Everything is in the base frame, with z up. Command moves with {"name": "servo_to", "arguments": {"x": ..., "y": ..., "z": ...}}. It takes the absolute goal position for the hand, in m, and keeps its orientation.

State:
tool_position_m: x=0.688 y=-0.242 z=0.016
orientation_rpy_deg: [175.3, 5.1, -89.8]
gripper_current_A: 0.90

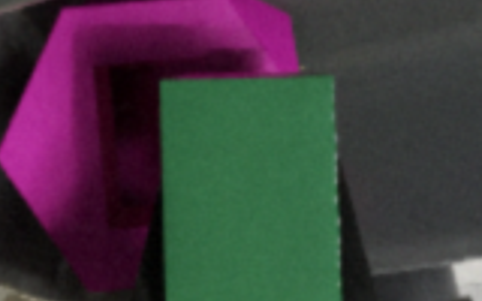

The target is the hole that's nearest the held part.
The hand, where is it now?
x=0.688 y=-0.242 z=0.016
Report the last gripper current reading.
0.90 A
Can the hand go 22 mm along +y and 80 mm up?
{"name": "servo_to", "arguments": {"x": 0.688, "y": -0.220, "z": 0.096}}
